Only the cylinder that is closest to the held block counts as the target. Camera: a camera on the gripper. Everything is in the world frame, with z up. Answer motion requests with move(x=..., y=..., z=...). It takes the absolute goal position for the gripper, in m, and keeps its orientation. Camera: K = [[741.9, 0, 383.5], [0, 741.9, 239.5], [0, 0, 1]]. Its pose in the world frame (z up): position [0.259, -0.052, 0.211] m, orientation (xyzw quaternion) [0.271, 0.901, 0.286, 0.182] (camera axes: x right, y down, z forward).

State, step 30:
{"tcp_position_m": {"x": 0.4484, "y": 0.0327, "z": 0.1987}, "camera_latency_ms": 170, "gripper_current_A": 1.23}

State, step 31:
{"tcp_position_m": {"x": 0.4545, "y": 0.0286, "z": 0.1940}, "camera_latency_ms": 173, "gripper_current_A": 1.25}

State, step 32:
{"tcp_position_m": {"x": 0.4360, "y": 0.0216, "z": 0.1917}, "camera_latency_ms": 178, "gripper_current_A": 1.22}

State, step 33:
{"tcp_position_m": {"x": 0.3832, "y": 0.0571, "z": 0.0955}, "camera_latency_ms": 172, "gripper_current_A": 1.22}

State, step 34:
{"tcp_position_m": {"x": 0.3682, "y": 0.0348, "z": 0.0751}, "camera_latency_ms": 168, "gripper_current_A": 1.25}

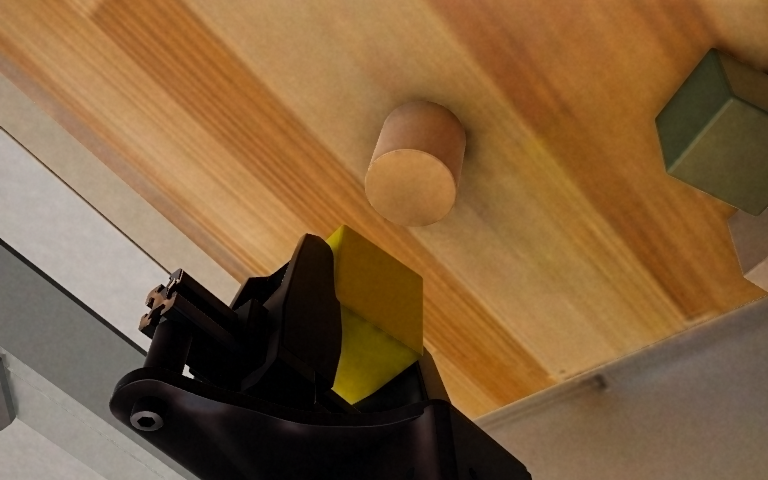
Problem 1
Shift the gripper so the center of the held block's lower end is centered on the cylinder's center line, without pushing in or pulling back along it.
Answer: move(x=0.3554, y=0.0359, z=0.0751)
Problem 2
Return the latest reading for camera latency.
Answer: 168 ms
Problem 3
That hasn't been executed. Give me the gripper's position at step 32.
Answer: {"x": 0.4360, "y": 0.0216, "z": 0.1917}
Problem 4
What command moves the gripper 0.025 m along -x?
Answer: move(x=0.3432, y=0.0348, z=0.0751)
